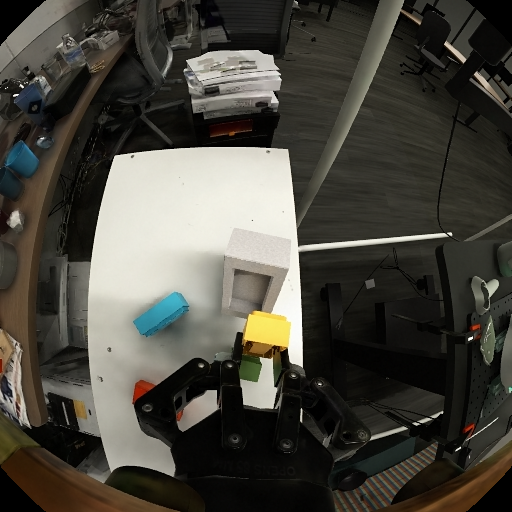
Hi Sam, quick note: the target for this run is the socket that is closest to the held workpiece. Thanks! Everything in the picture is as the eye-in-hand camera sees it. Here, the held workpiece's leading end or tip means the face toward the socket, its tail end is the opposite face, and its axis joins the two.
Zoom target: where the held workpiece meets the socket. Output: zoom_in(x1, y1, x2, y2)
zoom_in(170, 240, 330, 400)
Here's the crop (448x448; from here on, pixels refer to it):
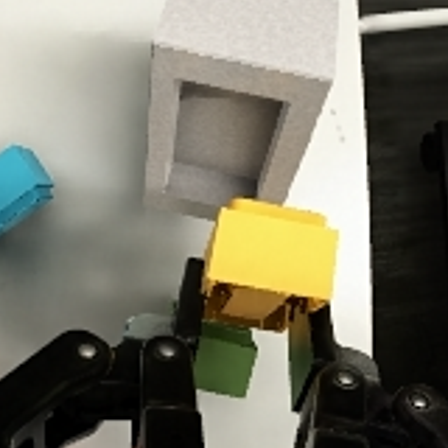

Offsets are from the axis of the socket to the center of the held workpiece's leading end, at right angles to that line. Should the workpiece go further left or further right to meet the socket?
left

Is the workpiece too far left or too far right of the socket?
right

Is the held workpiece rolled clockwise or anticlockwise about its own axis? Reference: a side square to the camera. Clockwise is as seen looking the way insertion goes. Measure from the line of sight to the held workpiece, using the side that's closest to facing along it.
Clockwise
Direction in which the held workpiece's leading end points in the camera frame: [0.16, -0.81, 0.56]
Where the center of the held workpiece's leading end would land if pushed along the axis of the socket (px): [270, 180]
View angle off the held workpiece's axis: 72°

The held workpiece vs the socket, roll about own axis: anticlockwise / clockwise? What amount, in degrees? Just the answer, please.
Clockwise, 1°
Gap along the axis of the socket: 20 mm
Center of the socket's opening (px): [219, 154]
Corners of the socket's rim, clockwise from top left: [174, 78], [290, 102], [253, 213], [163, 194]

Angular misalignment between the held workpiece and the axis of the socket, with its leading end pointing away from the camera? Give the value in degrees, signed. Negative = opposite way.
-10

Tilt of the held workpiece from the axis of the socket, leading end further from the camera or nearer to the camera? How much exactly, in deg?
Nearer, 10°
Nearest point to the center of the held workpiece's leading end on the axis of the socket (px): [207, 210]
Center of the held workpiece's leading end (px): [262, 235]
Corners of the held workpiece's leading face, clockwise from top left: [231, 195], [329, 214], [285, 265], [210, 251]
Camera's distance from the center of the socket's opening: 20.0 cm

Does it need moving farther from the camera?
No.

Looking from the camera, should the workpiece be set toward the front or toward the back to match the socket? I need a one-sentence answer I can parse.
It should be set toward the front.
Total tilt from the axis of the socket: 10°
